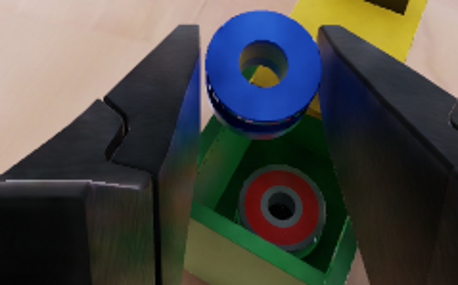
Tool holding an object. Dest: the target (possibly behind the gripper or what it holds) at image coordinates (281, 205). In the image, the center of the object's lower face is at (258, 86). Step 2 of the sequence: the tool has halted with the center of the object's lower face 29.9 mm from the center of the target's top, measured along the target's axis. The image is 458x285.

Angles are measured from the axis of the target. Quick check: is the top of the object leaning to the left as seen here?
No.

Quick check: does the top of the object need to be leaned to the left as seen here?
Yes.

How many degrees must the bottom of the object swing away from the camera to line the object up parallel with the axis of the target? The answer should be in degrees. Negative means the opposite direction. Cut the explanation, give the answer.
-17

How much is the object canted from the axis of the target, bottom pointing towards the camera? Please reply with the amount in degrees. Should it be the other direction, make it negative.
-17

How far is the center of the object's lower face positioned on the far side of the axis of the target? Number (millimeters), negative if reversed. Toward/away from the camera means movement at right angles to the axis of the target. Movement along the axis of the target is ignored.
9

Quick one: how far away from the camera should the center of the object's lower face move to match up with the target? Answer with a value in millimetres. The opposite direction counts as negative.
-9

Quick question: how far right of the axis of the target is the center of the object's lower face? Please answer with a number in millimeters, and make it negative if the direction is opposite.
-8

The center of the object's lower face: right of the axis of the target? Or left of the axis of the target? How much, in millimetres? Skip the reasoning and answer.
Left, 8 mm

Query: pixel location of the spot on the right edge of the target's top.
(326, 214)

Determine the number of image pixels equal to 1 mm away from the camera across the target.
4.6

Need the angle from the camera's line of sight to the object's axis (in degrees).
17°

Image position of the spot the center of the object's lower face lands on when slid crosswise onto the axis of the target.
(294, 136)

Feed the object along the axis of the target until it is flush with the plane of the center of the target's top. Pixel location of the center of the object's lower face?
(251, 160)
